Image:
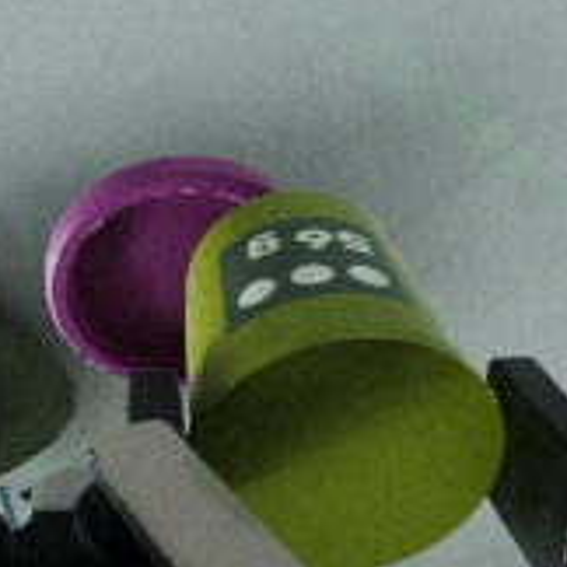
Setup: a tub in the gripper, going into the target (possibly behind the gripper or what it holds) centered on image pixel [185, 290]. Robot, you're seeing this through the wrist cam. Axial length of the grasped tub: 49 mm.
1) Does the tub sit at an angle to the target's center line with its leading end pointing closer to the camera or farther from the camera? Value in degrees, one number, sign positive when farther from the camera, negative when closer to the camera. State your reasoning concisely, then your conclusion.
If it were straight, the tub would be seen about 40° from end-on
It's seen about 35° from end-on
Its rear end leans 40 - 35 = 5° closer to the camera, so its leading end points farther from the camera
=> 5
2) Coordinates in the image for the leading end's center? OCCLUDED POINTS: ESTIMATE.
(291, 277)
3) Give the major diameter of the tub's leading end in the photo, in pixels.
208
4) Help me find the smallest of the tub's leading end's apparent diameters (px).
171
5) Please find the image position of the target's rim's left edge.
(69, 310)
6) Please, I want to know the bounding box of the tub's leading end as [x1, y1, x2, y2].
[187, 186, 393, 360]
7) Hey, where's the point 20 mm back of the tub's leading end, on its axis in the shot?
(306, 346)
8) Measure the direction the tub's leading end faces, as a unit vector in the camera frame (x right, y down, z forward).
[-0.09, -0.54, 0.83]
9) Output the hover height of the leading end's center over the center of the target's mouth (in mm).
3.7
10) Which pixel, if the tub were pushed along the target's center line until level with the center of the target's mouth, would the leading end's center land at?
(287, 265)
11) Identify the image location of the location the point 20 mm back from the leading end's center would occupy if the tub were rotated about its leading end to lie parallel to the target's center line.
(308, 354)
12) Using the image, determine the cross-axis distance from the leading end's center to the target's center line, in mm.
19.1
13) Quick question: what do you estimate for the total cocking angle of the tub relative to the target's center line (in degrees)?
5
